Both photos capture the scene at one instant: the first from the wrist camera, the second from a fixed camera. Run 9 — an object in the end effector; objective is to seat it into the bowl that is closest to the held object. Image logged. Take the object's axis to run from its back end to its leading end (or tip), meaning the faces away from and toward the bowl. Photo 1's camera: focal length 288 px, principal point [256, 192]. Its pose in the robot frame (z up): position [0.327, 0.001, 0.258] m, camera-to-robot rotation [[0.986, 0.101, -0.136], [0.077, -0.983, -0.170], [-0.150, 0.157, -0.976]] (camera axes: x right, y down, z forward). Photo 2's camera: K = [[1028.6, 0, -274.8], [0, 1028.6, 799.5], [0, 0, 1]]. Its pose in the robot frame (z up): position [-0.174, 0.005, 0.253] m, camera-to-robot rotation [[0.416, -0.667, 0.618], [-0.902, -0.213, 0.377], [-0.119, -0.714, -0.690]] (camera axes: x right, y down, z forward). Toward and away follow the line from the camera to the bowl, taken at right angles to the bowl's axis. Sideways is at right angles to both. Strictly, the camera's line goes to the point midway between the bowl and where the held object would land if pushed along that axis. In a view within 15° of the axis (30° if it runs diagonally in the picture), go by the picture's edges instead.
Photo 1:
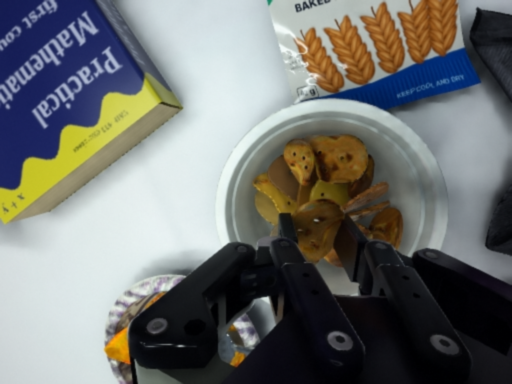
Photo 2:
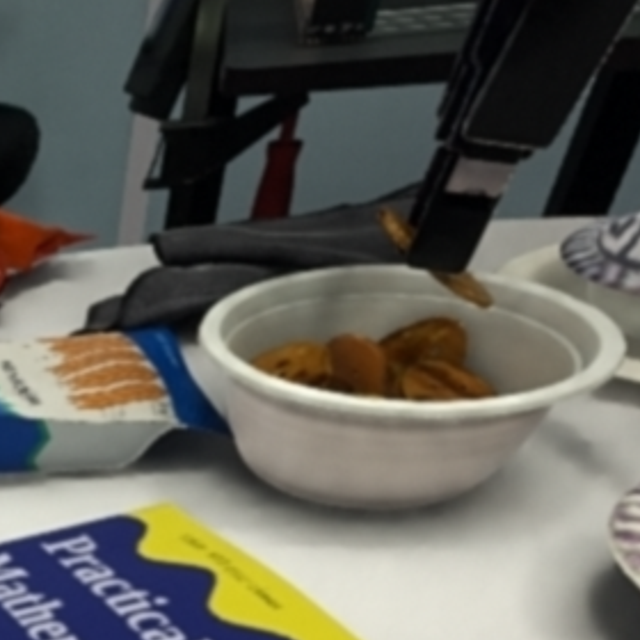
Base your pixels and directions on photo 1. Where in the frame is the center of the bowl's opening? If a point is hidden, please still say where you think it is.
[324, 216]

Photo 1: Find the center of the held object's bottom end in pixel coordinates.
[311, 230]

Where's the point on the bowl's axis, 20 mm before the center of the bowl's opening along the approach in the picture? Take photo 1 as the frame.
[327, 224]

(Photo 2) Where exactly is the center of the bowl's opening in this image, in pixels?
[399, 328]

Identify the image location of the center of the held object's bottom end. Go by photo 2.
[429, 264]

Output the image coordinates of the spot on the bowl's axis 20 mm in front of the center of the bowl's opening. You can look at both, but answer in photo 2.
[415, 278]

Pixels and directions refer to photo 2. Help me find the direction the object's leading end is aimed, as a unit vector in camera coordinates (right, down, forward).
[-0.42, 0.50, 0.76]

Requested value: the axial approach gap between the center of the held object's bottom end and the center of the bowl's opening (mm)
28.6 mm

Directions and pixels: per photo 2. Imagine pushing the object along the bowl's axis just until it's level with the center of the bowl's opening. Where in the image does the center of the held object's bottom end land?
[405, 338]

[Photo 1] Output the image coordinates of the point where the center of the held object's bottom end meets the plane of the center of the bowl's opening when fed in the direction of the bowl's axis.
[309, 218]

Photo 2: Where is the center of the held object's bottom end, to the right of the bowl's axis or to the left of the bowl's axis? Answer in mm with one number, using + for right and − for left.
3.2

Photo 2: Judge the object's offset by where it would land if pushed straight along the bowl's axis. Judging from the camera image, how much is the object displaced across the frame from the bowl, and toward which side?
3.2 mm toward the right

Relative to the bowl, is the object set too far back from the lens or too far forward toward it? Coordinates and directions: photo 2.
Too far forward toward the lens, 9.6 mm.

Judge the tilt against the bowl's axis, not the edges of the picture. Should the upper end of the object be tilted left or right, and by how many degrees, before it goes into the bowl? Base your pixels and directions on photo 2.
Left, 33 degrees
